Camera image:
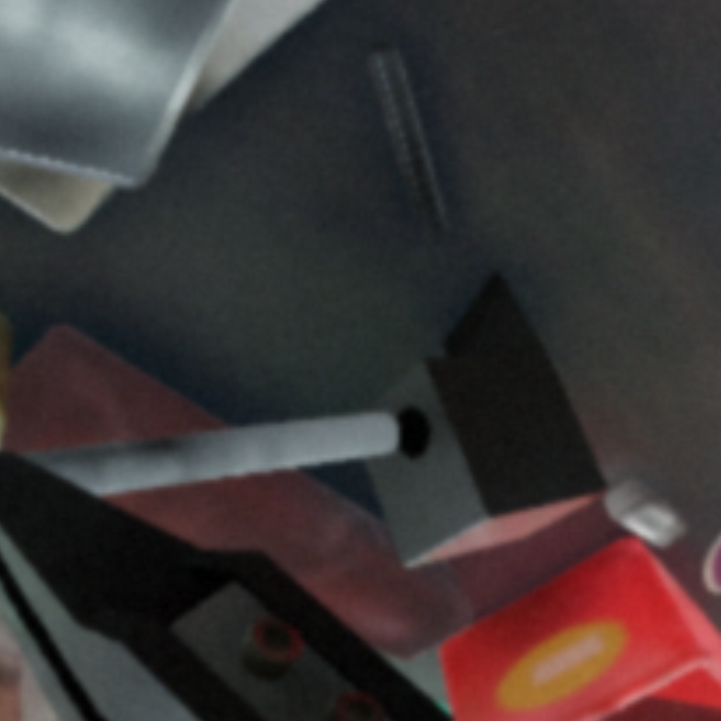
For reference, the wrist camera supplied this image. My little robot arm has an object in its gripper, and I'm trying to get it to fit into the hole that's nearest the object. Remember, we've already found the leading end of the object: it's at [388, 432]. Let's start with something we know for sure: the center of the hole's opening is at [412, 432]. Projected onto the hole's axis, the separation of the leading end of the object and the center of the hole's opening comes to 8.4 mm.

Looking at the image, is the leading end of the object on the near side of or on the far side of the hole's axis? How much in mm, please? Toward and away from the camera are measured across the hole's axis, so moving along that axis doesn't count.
Near side, 3.9 mm
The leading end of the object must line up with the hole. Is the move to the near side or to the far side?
Far side
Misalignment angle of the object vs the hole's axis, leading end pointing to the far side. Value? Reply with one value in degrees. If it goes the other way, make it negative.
+0.4
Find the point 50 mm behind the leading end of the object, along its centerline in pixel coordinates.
[83, 471]
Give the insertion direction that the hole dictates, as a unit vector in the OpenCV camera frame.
[0.81, -0.13, 0.57]
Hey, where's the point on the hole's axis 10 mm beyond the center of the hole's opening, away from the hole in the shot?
[365, 437]
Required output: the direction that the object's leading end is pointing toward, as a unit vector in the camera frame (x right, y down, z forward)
[0.81, -0.13, 0.58]
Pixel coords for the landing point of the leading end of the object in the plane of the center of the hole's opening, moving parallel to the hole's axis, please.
[427, 427]
